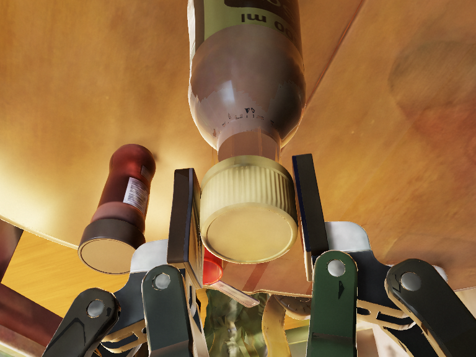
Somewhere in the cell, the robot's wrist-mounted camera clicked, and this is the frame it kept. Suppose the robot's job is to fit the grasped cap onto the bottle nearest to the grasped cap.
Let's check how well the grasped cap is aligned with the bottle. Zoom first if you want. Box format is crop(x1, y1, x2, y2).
crop(170, 110, 310, 250)
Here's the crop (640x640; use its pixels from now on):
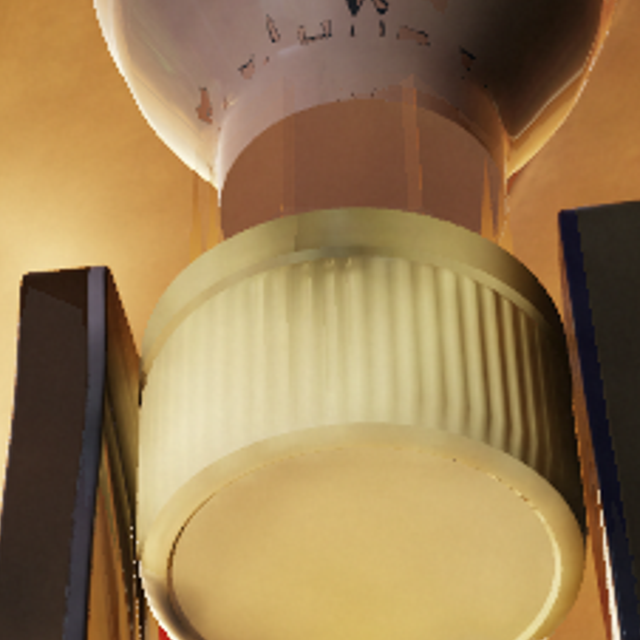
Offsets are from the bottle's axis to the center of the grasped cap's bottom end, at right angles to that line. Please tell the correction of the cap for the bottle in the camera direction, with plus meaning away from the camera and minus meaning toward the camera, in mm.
+3 mm
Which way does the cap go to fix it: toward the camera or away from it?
Away from the camera, 3 mm.
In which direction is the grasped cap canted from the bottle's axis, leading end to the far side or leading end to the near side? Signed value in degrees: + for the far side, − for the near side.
-1
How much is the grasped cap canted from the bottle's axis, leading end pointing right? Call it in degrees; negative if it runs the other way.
0
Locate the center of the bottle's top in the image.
(353, 328)
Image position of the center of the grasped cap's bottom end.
(354, 369)
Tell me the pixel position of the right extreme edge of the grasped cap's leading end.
(570, 364)
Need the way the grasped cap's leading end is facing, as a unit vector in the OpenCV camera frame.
[0.00, -0.70, 0.72]
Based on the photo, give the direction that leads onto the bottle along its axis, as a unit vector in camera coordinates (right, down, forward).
[0.00, -0.69, 0.72]
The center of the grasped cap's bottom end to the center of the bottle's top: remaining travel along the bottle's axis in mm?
8 mm
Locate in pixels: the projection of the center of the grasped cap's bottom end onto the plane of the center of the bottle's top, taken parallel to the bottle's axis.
(352, 302)
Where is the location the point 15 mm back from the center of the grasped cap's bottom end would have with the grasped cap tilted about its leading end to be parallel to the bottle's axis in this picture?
(357, 517)
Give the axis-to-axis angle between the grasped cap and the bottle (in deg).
1
